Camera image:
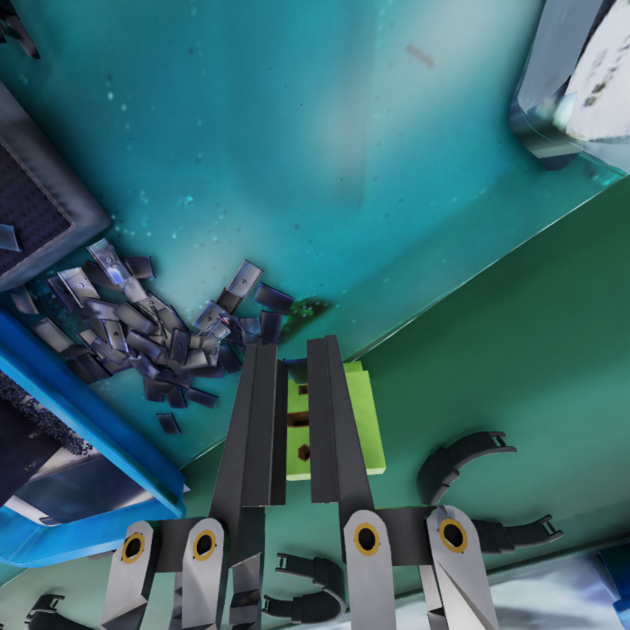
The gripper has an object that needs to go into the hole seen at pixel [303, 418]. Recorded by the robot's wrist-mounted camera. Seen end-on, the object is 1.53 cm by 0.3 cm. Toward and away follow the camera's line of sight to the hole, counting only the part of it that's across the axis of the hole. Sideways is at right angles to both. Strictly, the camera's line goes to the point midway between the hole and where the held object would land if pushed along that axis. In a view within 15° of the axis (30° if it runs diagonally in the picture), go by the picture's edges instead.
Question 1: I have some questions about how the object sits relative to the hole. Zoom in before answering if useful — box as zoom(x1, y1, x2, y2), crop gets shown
zoom(270, 330, 390, 450)
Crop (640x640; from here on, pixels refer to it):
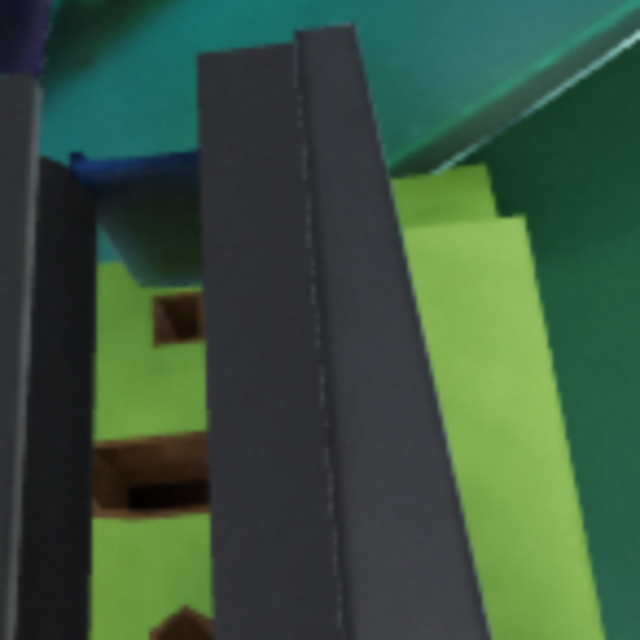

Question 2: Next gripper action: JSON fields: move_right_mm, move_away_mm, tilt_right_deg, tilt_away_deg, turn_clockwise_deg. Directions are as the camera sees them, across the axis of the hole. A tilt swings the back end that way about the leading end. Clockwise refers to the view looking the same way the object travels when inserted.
{"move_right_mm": -12.8, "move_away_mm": -10.5, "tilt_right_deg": 0, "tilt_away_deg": 0, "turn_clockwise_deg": 0}

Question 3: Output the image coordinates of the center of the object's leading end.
(210, 275)

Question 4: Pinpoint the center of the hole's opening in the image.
(181, 473)

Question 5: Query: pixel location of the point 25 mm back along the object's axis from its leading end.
(162, 170)

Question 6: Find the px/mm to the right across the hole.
9.8

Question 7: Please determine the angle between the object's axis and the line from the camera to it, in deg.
23 degrees

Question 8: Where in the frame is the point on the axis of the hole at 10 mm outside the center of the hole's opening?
(162, 448)

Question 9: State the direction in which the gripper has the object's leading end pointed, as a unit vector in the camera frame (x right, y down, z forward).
[0.15, 0.58, 0.80]

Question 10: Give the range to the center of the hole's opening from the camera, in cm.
15.3 cm

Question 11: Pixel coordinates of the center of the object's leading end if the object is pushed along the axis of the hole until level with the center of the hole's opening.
(233, 324)
